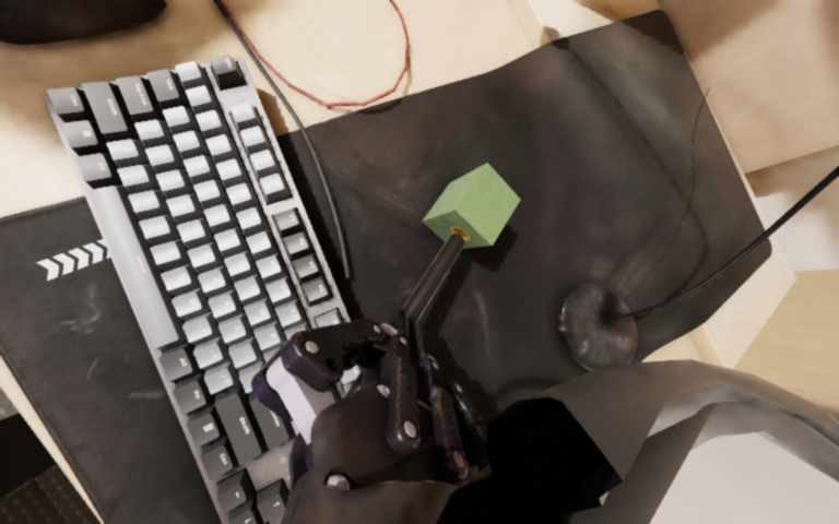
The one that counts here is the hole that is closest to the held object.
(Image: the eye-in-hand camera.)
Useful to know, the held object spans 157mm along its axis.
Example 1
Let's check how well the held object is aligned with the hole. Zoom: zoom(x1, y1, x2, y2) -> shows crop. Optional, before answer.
zoom(400, 190, 510, 300)
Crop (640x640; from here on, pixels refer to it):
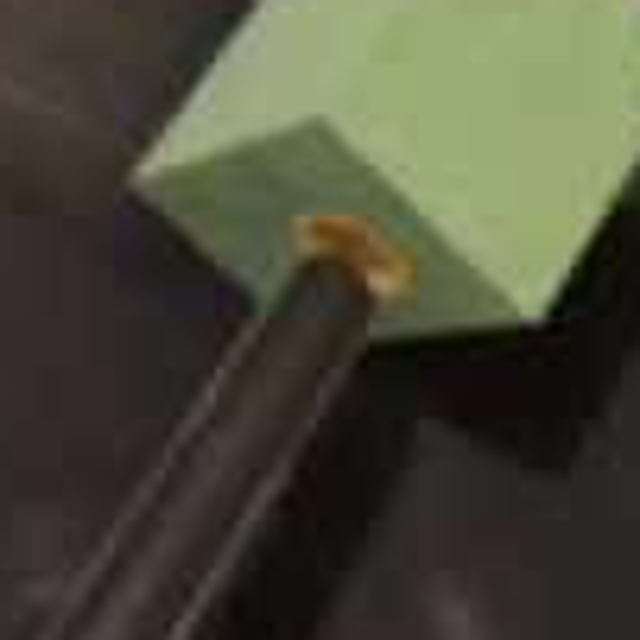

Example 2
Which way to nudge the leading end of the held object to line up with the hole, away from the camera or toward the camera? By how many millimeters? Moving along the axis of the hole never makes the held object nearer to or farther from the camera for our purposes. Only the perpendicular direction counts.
Can't tell exactly from this view: probably between 4.0 mm toward and 6.0 mm away. I'd look again from closer, or from another side.

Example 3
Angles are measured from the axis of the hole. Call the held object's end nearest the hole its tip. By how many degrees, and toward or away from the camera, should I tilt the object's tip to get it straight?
9 degrees, toward the camera.

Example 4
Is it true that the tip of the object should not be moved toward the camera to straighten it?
No

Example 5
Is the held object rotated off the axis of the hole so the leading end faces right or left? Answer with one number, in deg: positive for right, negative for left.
-1

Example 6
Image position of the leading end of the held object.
(338, 282)

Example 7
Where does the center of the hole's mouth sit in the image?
(352, 254)

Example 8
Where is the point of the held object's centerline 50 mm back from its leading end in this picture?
(172, 545)

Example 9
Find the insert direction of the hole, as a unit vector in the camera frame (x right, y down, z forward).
[0.55, -0.79, 0.26]

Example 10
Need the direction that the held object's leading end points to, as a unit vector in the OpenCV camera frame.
[0.51, -0.75, 0.41]

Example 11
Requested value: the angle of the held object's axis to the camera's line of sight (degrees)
57°

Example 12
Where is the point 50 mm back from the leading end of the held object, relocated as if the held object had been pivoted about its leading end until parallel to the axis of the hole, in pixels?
(157, 554)

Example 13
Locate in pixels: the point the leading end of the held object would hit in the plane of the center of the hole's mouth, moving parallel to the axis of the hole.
(361, 248)

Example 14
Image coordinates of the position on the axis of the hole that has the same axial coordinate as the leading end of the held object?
(330, 288)
